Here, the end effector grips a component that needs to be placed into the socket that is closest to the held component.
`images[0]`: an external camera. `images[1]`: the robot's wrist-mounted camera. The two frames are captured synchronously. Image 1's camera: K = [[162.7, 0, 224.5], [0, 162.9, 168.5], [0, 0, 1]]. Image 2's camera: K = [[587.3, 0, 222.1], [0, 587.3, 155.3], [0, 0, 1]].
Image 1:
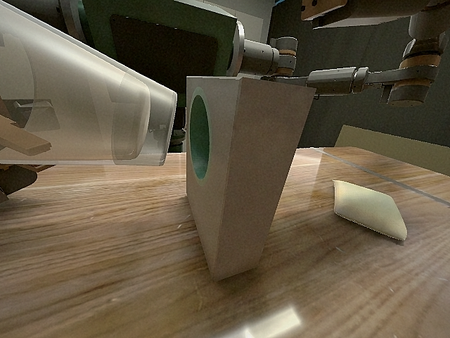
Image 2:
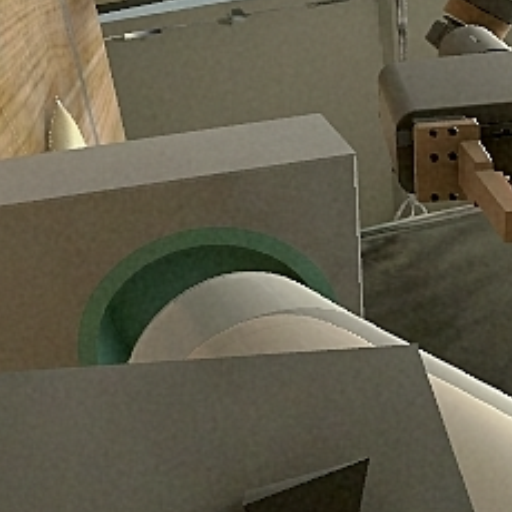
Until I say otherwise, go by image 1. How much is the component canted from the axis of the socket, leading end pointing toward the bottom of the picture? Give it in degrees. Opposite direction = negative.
14
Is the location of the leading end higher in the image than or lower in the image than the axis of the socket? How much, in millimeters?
7 mm higher
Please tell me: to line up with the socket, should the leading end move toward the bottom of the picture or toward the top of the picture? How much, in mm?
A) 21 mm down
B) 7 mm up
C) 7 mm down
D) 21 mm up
C
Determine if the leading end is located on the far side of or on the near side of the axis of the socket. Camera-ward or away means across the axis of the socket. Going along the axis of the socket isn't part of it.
Far side
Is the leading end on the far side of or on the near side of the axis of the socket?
Far side
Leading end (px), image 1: [170, 130]
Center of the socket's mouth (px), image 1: [197, 139]
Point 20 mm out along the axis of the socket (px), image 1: [172, 139]
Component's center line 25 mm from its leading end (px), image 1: [136, 122]
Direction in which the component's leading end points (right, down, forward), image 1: [0.91, 0.17, 0.39]
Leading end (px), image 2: [234, 374]
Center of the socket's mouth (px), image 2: [212, 346]
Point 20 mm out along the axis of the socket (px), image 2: [218, 393]
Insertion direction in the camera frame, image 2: [-0.09, -0.34, 0.94]
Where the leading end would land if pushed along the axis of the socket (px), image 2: [226, 324]
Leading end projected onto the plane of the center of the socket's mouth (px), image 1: [195, 131]
